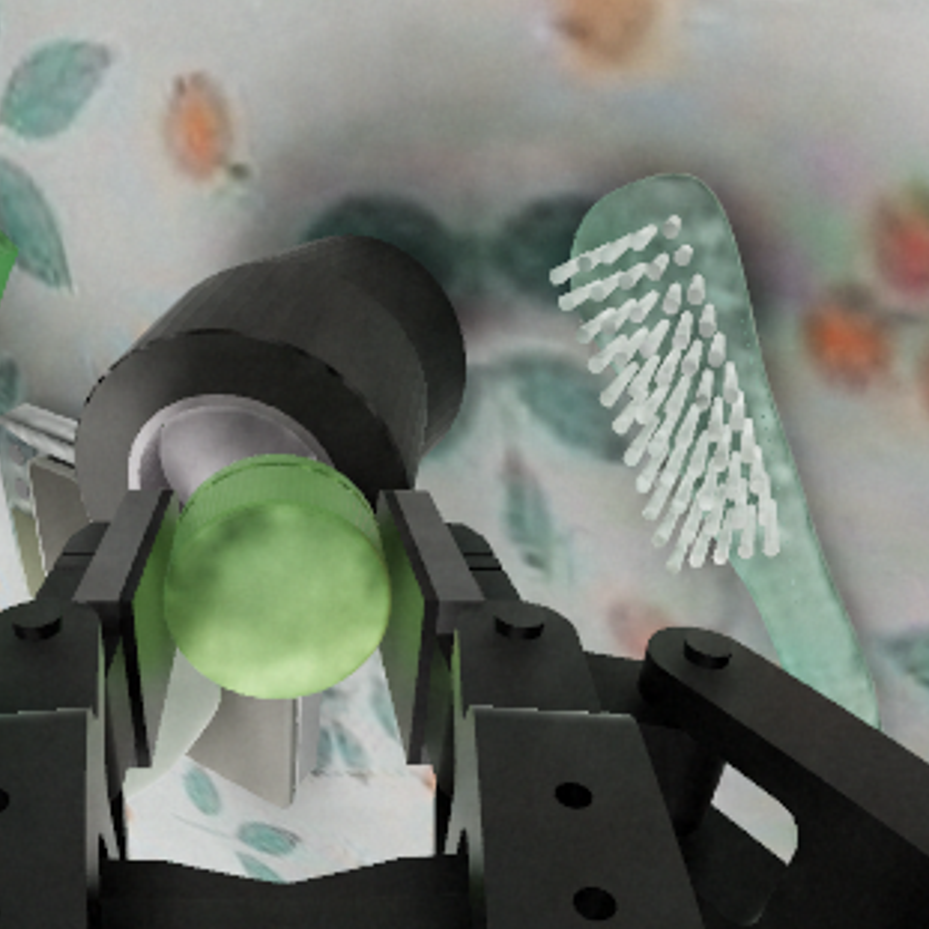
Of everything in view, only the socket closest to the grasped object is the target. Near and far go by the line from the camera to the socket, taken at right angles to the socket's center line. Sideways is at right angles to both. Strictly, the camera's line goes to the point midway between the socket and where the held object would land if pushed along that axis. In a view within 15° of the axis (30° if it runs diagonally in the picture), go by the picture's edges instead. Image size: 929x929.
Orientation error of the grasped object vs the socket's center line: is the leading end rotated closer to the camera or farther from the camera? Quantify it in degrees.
16° farther
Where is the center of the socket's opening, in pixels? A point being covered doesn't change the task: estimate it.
[232, 495]
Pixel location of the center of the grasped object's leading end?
[276, 551]
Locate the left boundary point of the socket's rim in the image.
[141, 454]
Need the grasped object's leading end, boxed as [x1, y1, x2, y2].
[173, 453, 379, 638]
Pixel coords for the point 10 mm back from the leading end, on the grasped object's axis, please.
[277, 584]
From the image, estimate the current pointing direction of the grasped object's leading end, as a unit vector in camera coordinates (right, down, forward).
[-0.11, -0.48, 0.87]
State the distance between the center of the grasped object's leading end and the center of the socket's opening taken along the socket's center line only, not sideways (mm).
13
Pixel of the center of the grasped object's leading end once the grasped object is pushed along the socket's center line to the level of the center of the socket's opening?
[295, 503]
